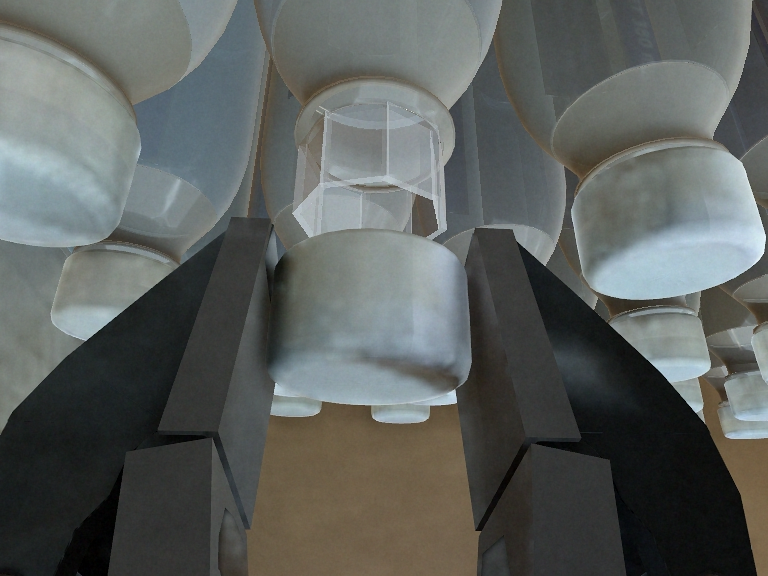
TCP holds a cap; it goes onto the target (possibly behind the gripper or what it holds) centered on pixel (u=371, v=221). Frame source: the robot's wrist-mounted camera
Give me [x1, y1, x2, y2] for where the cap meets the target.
[140, 100, 530, 490]
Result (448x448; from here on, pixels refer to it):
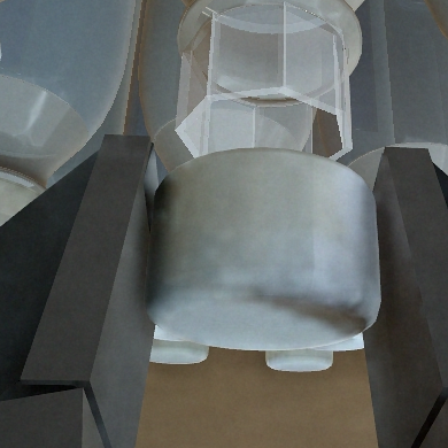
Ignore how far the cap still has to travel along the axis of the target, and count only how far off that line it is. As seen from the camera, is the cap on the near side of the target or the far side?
far
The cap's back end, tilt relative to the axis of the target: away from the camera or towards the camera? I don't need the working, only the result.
towards
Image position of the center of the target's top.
[266, 140]
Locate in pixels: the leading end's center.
[265, 206]
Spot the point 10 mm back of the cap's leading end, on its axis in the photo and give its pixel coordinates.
[263, 269]
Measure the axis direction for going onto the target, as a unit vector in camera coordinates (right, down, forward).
[0.01, -0.92, 0.40]
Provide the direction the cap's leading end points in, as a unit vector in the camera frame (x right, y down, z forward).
[0.01, -0.90, 0.44]
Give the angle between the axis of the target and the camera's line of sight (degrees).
59
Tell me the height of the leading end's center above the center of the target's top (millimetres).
10
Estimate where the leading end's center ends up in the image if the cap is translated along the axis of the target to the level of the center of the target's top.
[266, 149]
